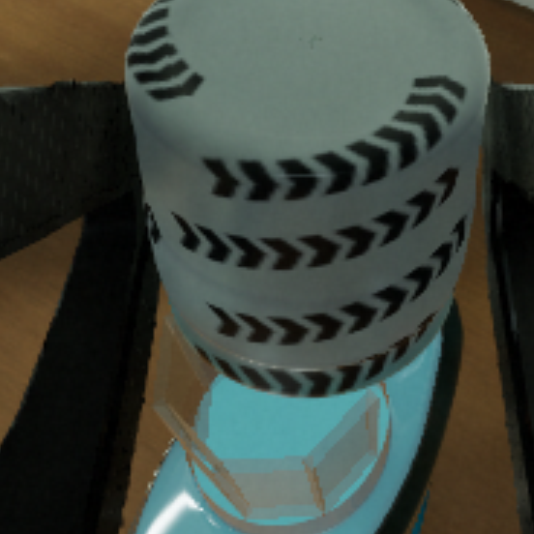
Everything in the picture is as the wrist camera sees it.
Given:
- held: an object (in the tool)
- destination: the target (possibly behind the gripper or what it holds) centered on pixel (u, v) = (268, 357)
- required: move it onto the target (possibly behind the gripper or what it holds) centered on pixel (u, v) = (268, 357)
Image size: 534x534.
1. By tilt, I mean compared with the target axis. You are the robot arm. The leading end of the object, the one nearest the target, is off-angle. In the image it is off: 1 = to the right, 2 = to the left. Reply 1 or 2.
2
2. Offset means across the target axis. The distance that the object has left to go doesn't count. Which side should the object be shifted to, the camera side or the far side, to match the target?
The camera side, 6.9 mm.
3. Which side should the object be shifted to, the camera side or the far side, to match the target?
The camera side, 6.9 mm.
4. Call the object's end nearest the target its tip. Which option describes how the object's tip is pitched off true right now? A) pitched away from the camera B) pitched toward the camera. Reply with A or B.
B
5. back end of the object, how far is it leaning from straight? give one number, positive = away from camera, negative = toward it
+8°
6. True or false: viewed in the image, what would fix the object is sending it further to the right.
False
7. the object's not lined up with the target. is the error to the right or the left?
to the right
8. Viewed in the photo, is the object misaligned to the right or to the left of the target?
Right
